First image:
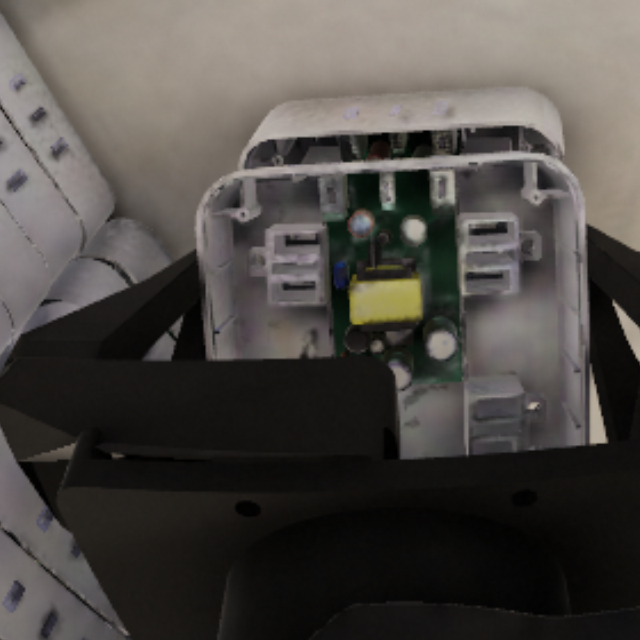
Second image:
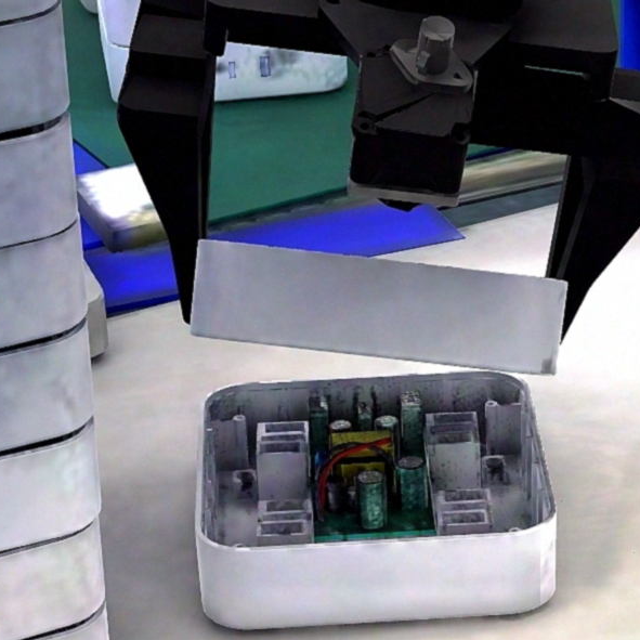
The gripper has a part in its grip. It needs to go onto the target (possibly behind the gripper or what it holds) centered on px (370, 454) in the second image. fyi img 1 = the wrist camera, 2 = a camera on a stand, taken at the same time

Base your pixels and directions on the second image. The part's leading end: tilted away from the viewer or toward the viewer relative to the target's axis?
Toward
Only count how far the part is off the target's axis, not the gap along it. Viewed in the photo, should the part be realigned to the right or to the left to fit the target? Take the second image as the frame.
Left
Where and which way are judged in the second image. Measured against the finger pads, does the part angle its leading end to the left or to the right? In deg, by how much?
0.0°
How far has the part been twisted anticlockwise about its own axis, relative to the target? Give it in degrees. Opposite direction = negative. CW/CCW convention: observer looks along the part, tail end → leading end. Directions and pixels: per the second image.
-1.6
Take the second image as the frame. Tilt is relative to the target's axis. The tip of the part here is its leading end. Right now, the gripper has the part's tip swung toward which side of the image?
Left
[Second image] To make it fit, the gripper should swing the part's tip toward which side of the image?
Right
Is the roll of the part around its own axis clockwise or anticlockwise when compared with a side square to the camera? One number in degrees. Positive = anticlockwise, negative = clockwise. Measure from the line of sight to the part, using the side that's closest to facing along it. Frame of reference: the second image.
1.9
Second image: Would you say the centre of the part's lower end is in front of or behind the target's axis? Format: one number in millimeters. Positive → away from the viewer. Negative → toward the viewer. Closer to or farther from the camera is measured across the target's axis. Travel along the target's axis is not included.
0
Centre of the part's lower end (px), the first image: (398,333)
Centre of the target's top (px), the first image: (410,270)
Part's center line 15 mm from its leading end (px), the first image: (397,347)
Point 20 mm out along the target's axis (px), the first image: (400,311)
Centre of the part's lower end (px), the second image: (369,354)
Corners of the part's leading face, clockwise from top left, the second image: (186,336), (200,334), (526,370), (561,378)
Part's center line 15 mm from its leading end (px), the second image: (375,298)
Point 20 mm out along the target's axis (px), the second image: (367,388)
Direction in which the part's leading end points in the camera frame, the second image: [-0.11, 0.99, 0.02]
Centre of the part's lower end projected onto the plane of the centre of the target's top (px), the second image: (373,453)
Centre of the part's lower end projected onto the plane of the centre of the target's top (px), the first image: (413,269)
